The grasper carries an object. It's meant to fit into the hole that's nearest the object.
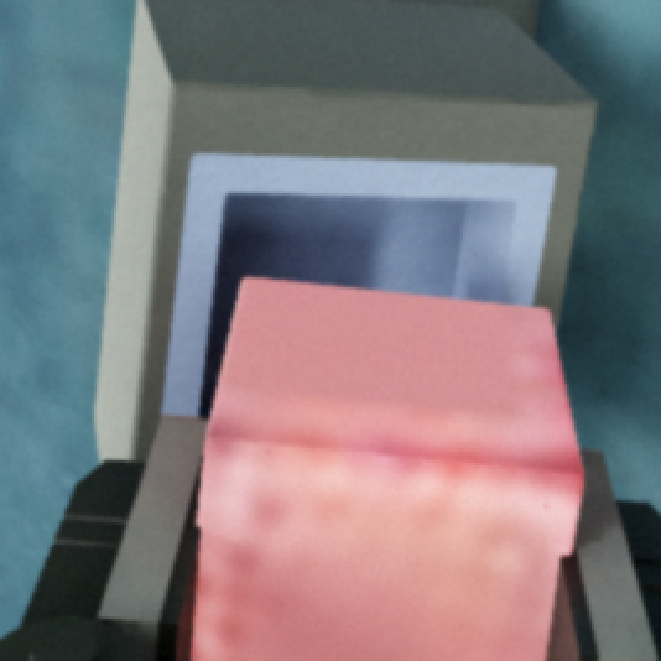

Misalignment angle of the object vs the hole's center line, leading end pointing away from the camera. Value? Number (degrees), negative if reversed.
7

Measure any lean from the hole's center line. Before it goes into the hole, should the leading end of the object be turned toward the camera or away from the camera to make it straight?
toward
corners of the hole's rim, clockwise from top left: [225, 192], [517, 200], [471, 473], [190, 481]

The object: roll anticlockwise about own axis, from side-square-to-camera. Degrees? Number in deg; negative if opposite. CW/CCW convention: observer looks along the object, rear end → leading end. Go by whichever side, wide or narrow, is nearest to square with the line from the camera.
-6
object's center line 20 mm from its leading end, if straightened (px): [424, 543]

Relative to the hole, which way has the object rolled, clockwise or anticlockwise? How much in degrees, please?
1° anticlockwise
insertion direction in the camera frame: [-0.28, -0.27, 0.92]
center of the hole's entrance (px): [354, 340]
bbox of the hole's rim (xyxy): [190, 192, 517, 481]
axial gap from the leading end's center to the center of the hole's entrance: 13.4 mm
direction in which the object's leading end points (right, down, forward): [-0.03, -0.25, 0.97]
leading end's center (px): [378, 436]
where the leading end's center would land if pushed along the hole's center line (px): [352, 376]

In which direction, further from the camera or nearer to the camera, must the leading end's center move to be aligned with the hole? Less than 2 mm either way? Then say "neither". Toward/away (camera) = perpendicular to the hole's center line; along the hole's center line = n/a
nearer

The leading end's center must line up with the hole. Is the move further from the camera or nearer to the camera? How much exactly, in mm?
4.4 mm nearer
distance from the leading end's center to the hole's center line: 4.9 mm
